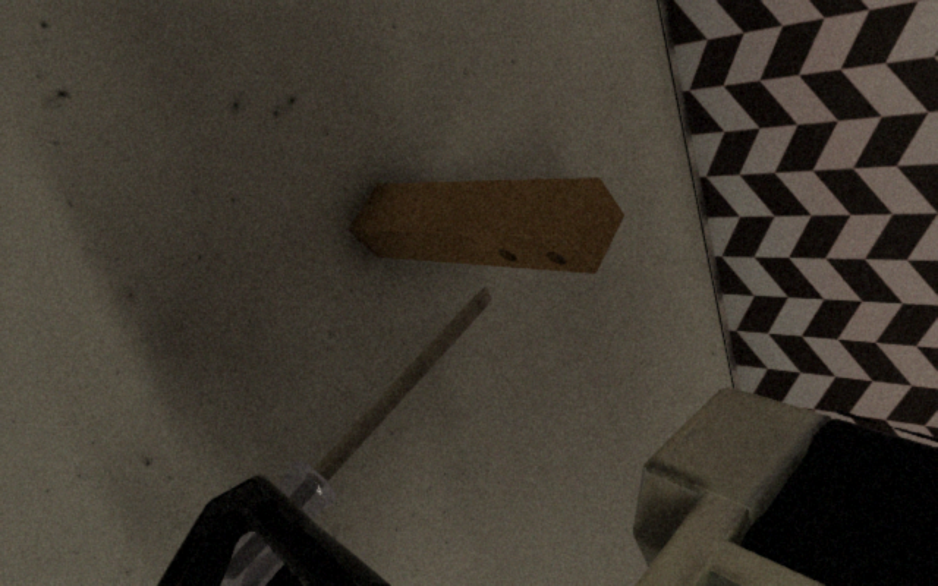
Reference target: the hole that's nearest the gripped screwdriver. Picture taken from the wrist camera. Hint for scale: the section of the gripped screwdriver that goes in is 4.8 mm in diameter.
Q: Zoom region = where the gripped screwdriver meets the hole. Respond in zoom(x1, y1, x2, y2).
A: zoom(360, 190, 590, 420)
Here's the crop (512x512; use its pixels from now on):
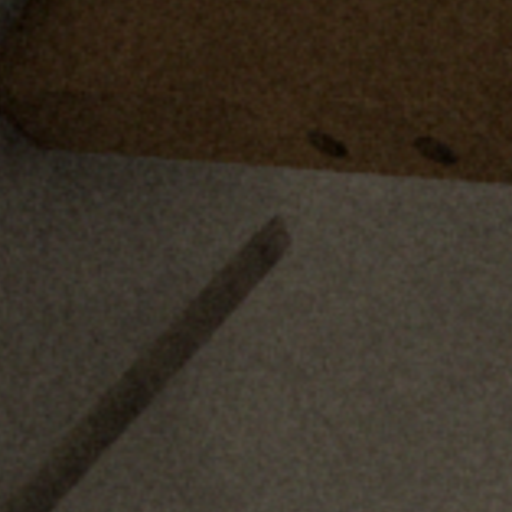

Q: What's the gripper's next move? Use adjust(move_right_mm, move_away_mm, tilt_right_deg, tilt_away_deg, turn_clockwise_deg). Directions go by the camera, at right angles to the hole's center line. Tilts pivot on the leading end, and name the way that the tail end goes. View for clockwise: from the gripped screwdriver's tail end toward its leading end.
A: adjust(-0.4, -0.1, 12, 11, 0)

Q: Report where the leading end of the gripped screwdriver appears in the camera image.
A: (284, 227)

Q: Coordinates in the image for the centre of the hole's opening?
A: (326, 144)

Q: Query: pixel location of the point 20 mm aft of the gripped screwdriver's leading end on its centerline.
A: (189, 330)

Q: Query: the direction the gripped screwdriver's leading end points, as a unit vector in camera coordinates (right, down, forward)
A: [0.59, -0.62, 0.52]

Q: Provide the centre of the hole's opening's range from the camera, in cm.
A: 23.3 cm

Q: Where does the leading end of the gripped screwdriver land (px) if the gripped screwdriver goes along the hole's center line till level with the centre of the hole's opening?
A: (329, 146)

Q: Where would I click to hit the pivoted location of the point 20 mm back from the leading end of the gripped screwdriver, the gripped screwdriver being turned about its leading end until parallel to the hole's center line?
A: (212, 360)
